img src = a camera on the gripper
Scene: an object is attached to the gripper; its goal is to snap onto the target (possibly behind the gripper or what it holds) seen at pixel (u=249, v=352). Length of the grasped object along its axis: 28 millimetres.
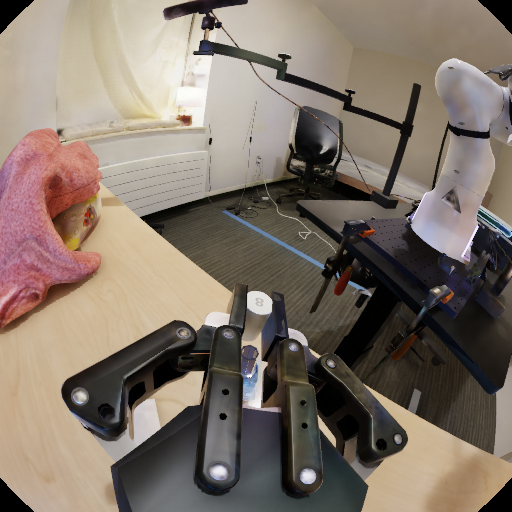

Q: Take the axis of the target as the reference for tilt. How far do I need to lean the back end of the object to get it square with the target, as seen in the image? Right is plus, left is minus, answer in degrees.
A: -9°

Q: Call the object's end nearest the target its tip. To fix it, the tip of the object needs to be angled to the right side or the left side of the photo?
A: It needs to be angled to the right side.

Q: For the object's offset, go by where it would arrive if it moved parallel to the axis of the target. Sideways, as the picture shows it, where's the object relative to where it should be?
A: Too far left
